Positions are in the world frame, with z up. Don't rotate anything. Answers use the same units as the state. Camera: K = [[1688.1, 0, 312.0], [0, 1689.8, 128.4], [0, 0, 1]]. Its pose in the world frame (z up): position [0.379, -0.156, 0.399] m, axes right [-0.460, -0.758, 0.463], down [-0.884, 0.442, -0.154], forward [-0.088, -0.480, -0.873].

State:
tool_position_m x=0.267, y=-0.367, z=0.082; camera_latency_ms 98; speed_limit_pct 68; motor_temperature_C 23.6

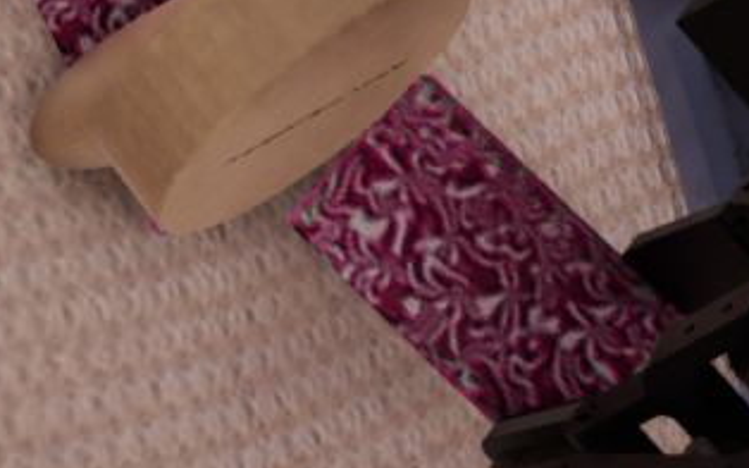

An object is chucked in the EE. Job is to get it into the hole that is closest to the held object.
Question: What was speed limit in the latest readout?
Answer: 68%
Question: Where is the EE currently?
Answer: x=0.267, y=-0.367, z=0.082
